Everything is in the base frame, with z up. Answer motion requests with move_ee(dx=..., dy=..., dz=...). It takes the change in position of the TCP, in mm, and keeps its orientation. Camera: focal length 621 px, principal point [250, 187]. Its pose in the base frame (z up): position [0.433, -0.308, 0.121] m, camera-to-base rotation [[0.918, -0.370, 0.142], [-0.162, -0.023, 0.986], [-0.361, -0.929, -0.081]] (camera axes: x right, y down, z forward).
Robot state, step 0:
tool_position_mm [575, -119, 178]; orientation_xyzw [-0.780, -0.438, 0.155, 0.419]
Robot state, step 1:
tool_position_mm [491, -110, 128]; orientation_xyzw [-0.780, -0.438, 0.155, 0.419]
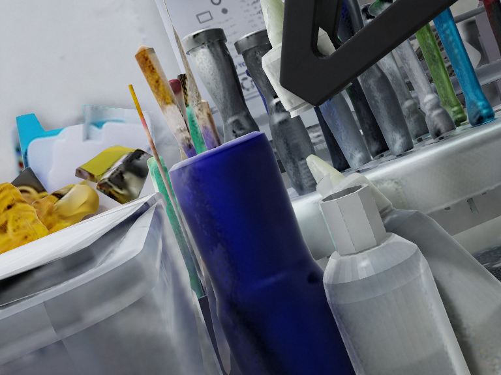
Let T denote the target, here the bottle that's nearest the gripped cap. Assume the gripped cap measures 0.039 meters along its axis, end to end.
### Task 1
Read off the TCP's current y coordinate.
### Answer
-110
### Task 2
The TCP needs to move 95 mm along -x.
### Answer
move_ee(dx=-95, dy=0, dz=0)
